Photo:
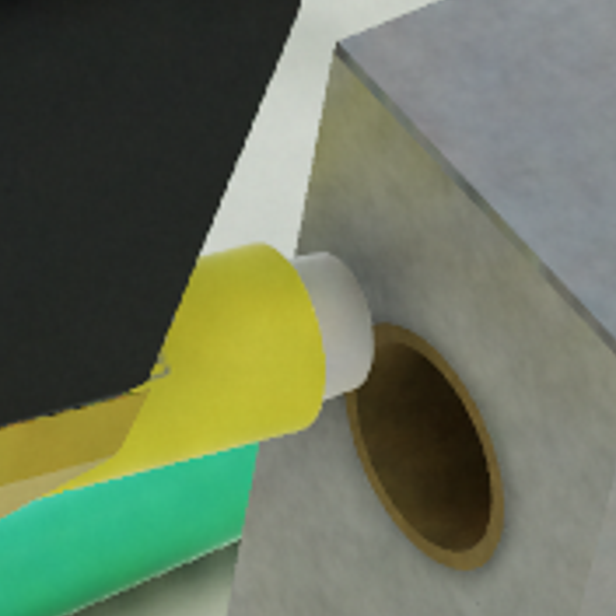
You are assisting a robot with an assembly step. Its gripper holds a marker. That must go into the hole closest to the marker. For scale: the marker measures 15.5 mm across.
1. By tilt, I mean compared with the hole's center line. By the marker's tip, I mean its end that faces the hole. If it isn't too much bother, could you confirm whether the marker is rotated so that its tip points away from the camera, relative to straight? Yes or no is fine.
No

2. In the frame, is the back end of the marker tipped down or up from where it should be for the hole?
up

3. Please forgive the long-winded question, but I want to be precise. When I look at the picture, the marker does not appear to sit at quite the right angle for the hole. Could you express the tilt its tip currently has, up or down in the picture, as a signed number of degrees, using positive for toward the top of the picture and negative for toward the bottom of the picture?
-8°

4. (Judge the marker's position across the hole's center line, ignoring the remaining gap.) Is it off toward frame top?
Yes
